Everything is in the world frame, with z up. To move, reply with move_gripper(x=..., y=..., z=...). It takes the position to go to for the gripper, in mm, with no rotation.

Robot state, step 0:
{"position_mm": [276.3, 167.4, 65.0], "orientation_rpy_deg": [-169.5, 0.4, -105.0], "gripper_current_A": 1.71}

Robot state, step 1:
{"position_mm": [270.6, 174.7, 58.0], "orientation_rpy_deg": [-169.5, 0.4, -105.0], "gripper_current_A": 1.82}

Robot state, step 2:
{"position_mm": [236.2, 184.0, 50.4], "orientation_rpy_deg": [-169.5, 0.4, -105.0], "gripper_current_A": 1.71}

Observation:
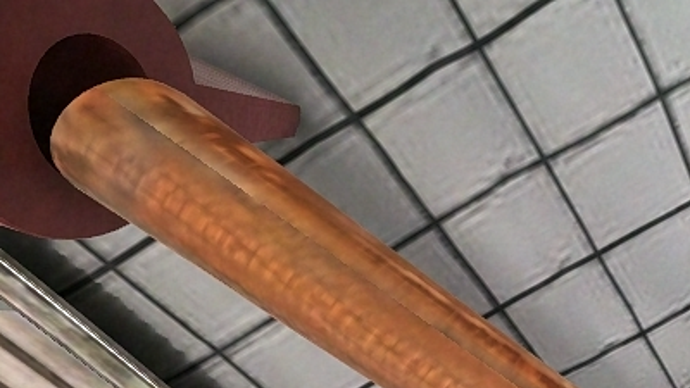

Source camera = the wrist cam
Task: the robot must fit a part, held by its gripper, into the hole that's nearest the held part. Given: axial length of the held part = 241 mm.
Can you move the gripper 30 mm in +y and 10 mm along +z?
move_gripper(x=236.2, y=214.0, z=60.4)
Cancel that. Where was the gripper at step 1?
[270.6, 174.7, 58.0]
